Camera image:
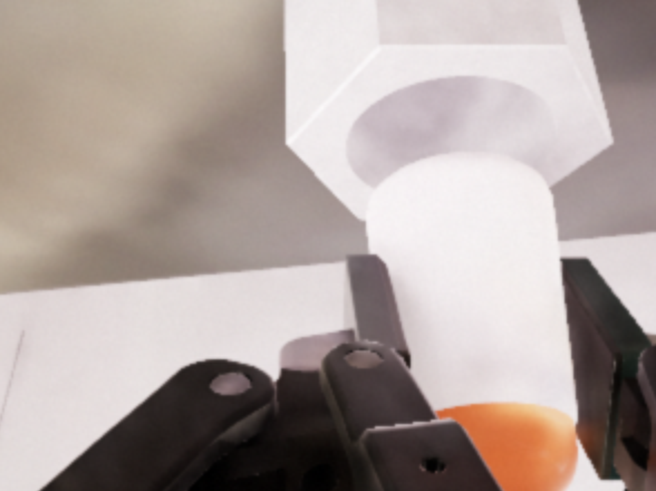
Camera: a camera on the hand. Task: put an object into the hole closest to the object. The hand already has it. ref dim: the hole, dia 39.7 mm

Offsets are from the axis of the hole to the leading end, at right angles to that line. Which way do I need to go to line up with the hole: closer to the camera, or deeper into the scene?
Closer to the camera.

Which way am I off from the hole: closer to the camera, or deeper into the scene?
Deeper into the scene.

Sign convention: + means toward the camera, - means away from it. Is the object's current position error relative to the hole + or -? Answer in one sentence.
The error is -.
